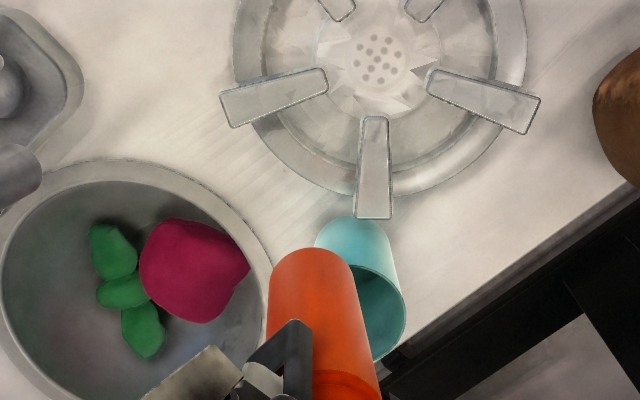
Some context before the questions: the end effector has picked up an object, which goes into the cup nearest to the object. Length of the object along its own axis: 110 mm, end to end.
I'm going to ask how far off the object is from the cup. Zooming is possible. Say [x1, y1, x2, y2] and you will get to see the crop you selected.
[150, 100, 450, 400]
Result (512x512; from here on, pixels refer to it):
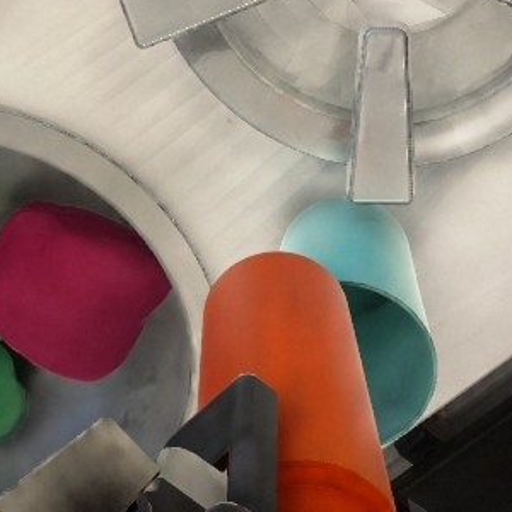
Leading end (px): [275, 315]
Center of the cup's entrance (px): [339, 369]
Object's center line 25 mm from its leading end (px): [280, 370]
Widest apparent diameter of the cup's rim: 185 px
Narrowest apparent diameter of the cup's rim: 162 px
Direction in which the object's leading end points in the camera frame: [-0.05, -0.33, 0.94]
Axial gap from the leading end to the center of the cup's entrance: 6.0 mm
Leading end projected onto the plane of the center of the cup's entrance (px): [277, 304]
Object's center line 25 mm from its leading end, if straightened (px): [266, 370]

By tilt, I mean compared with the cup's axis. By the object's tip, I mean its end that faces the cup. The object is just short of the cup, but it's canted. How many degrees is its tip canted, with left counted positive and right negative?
+7°

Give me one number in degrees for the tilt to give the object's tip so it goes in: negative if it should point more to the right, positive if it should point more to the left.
-7°

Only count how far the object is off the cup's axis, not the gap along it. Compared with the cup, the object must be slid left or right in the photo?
Right

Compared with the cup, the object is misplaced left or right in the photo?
Left

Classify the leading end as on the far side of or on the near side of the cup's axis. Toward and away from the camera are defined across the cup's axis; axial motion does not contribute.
Near side

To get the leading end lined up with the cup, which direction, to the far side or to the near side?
Far side
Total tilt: 7°
